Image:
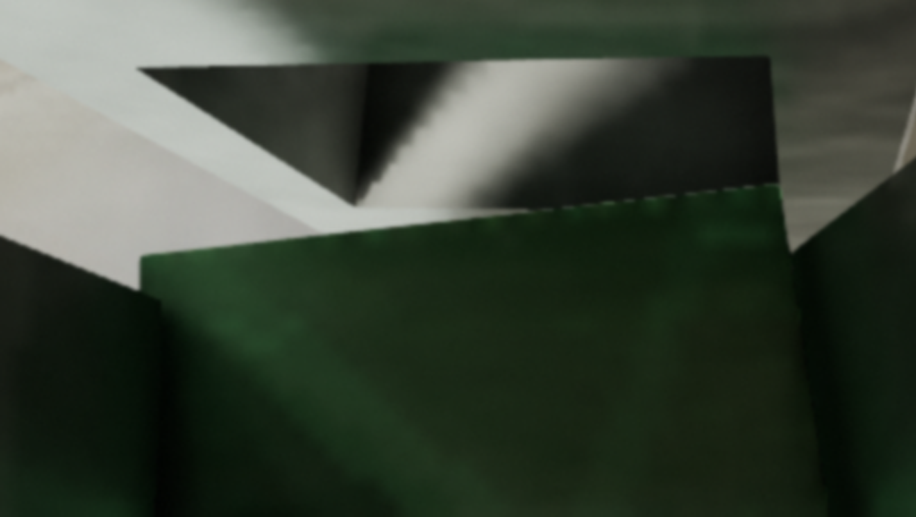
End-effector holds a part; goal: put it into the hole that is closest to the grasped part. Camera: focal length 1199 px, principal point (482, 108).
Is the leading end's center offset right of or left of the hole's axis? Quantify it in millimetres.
0.2 mm right
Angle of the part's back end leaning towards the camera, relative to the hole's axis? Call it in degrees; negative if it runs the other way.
-0.4
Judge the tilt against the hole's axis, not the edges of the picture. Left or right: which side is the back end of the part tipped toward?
Right
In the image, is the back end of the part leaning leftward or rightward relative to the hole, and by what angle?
Rightward, 8.3°
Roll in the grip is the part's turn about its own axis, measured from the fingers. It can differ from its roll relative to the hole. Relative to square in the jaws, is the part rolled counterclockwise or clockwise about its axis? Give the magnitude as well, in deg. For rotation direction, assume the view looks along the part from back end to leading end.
7.8 deg counterclockwise
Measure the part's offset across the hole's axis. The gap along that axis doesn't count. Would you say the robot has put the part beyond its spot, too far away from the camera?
Yes
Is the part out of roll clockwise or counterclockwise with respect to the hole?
clockwise
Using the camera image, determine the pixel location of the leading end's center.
(502, 267)
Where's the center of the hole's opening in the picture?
(507, 151)
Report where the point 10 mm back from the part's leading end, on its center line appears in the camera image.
(513, 411)
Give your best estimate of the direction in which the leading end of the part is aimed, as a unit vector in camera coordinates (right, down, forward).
[-0.08, -0.96, 0.28]
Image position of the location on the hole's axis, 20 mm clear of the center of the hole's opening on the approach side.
(488, 439)
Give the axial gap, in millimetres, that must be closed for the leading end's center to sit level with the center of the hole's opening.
8.1 mm
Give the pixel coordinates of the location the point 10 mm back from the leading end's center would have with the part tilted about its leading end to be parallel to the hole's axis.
(493, 411)
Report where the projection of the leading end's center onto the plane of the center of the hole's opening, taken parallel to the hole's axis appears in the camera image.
(509, 157)
